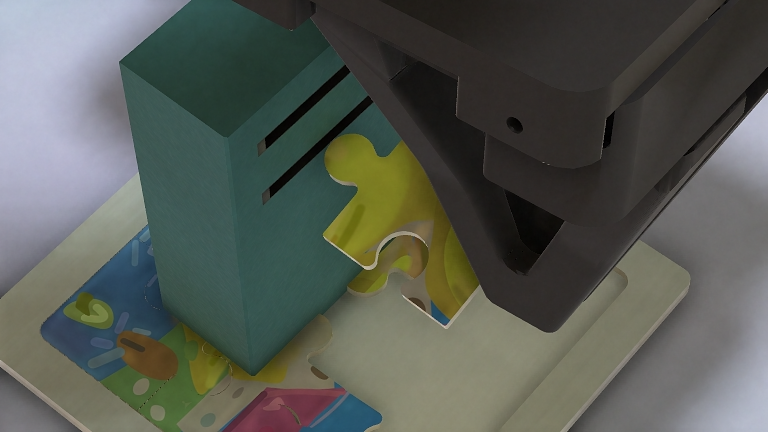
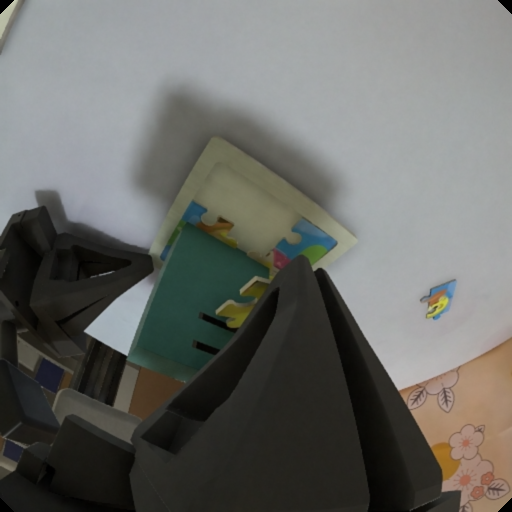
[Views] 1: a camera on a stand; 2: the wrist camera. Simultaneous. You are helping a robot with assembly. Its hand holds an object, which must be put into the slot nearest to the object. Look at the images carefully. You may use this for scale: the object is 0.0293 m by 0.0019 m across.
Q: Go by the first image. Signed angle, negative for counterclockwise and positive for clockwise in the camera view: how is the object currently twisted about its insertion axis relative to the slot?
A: -16.0°

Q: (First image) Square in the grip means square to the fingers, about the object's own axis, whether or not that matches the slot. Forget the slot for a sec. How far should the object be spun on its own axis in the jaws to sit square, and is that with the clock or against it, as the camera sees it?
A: 25.1 degrees with the clock

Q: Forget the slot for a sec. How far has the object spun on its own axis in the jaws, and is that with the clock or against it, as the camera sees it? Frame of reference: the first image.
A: 25.1 degrees against the clock

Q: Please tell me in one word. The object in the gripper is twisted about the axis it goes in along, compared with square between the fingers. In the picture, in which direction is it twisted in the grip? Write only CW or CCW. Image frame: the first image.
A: CCW
